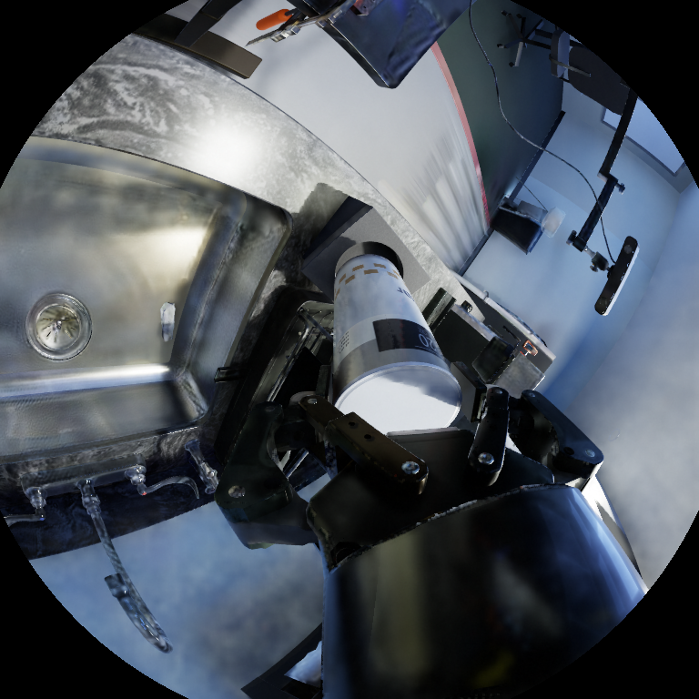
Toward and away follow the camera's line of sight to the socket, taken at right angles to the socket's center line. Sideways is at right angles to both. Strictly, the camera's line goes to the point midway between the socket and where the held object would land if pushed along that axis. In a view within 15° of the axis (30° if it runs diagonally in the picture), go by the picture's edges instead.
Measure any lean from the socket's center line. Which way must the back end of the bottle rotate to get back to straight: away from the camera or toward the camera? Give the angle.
Toward the camera, 3°
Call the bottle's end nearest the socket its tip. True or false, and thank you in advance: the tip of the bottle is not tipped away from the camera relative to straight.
True
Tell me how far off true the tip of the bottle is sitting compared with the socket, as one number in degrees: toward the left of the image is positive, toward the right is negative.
-2°
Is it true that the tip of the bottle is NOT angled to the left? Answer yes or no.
yes
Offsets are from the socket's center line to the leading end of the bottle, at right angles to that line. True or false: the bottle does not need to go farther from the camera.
True
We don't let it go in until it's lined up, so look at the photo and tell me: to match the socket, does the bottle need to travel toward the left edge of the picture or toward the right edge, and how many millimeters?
Toward the right edge, 6 mm
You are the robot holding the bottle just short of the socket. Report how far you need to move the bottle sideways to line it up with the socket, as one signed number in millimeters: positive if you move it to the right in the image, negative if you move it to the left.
+6 mm
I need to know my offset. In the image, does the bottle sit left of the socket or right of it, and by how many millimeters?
Left of it, 6 mm
